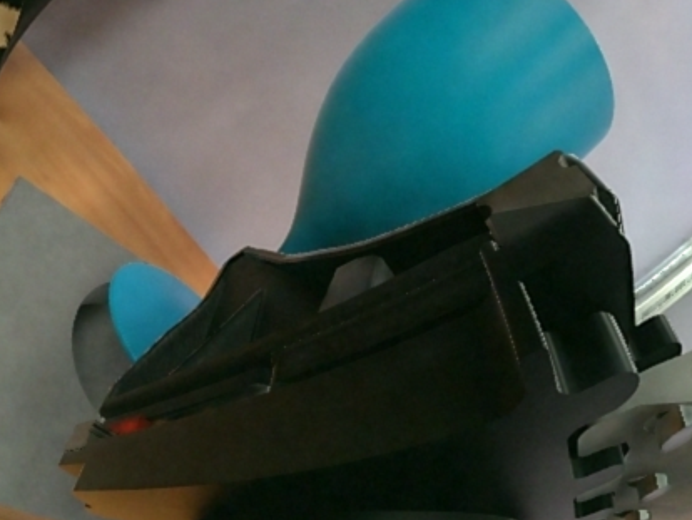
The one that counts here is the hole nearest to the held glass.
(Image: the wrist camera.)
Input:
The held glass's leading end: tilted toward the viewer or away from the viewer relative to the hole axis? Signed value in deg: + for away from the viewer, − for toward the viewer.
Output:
-9.5
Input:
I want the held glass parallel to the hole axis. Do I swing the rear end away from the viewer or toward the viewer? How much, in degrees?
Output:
9.5° toward
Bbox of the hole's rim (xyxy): [71, 280, 214, 453]
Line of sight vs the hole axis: 47.8°
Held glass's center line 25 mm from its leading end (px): [236, 304]
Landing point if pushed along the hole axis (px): [141, 368]
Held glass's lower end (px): [187, 343]
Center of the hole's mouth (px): [151, 362]
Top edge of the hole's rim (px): [108, 282]
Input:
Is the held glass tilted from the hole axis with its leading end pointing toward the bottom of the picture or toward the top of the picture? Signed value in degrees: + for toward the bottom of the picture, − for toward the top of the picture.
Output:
+8.3
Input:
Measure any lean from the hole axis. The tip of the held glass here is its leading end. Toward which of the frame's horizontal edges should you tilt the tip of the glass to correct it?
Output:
Toward the top edge
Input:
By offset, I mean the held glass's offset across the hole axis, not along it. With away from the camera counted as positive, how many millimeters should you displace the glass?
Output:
7.3 mm
